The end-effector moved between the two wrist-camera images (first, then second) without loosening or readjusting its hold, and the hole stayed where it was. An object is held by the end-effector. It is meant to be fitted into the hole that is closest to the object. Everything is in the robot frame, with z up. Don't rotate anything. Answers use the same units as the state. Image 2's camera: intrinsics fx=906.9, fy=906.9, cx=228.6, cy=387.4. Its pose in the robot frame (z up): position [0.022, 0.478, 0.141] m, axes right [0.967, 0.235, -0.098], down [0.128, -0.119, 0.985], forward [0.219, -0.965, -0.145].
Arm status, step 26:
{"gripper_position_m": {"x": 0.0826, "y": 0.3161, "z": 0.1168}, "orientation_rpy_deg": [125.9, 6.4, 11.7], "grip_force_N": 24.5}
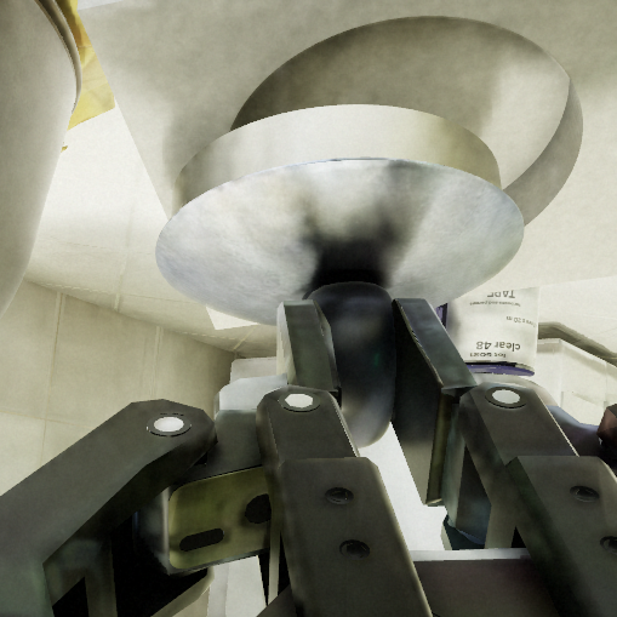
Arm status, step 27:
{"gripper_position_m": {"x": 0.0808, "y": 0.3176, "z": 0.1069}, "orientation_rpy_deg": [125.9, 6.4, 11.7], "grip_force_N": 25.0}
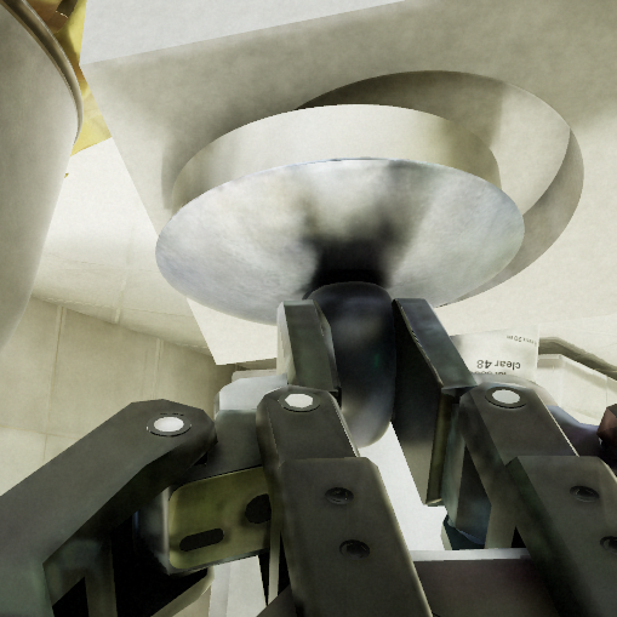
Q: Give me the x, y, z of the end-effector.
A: {"x": 0.0808, "y": 0.3176, "z": 0.1069}

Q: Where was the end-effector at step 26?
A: {"x": 0.0826, "y": 0.3161, "z": 0.1168}

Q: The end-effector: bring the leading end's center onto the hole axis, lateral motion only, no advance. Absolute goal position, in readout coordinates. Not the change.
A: {"x": 0.1001, "y": 0.3105, "z": 0.1099}
